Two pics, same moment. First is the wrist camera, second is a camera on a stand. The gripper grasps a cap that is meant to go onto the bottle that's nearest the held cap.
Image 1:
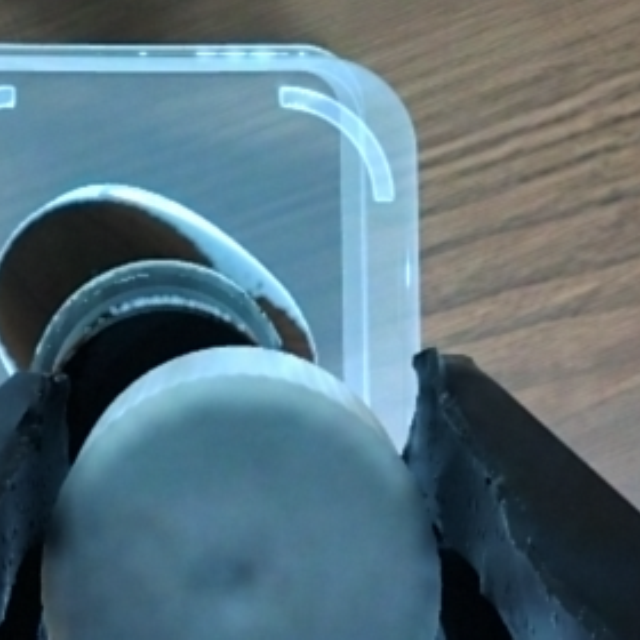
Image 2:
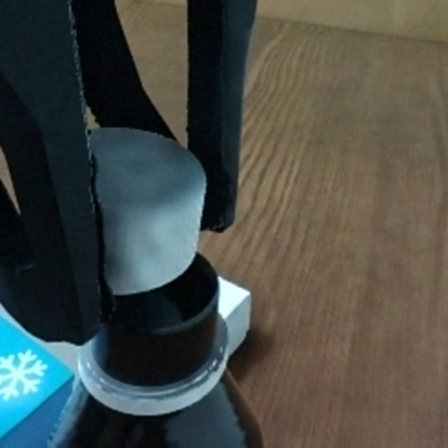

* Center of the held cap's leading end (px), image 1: (239, 522)
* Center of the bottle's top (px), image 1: (164, 432)
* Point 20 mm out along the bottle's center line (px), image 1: (170, 502)
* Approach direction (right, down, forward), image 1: [-0.06, 0.05, 1.00]
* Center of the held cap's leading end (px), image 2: (113, 238)
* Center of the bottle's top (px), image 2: (155, 281)
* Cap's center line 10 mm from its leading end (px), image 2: (119, 191)
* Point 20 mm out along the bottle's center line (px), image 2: (156, 194)
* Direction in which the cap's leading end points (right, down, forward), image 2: [-0.19, 0.92, 0.35]
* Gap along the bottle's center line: 12 mm
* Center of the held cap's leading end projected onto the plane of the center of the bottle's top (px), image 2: (114, 289)
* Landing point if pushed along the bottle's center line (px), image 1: (227, 479)
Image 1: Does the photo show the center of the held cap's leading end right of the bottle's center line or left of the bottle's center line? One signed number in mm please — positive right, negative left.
+5
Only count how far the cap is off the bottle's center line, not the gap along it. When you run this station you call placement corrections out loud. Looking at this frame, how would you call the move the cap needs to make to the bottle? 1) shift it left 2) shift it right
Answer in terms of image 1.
1
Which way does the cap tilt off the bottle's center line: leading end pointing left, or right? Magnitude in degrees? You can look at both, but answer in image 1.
4.5 degrees right
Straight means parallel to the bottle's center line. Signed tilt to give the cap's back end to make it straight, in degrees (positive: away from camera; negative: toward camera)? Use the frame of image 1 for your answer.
+4.7°
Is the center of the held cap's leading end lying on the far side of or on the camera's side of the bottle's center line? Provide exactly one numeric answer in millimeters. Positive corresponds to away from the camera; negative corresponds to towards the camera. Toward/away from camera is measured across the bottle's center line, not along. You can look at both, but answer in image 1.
+6
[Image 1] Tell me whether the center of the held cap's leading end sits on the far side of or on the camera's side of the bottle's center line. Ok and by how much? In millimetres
6 mm to the far side
